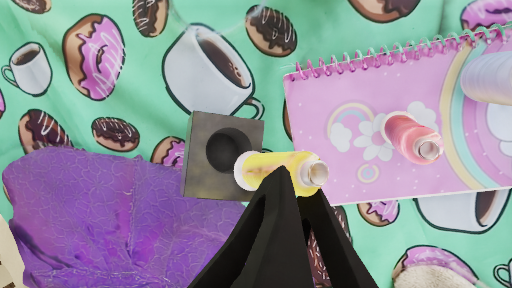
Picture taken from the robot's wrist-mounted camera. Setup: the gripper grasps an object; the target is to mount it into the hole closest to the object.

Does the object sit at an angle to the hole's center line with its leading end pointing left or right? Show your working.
Leading end at (251, 170)
50 mm back along its center line: (300, 173)
If it were straight, that would be at (282, 172)
The difference has a component of 18.5 px right
At about 2.14 px/mm, that's 18.5 / 2.14 = 8.6 mm
Its back end leans asin(8.6 / 50) = 10° that way, so its leading end points left
Answer: Left

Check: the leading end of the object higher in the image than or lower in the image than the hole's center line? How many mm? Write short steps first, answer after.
Leading end at (251, 170), hole at (229, 150)
Gap along the axis ≈ 3.5 mm
Pushed straight in, it lands at (250, 170)
Its miss has a component of 19.9 px down in the image
Scale that way ≈ 1.72 px/mm
Offset = 19.9 / 1.72 = 11.6 mm
Answer: Lower, 11.6 mm
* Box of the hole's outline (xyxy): [205, 127, 252, 173]
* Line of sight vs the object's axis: 25°
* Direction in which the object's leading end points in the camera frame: [-0.44, 0.05, 0.90]
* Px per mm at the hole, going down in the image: 1.7
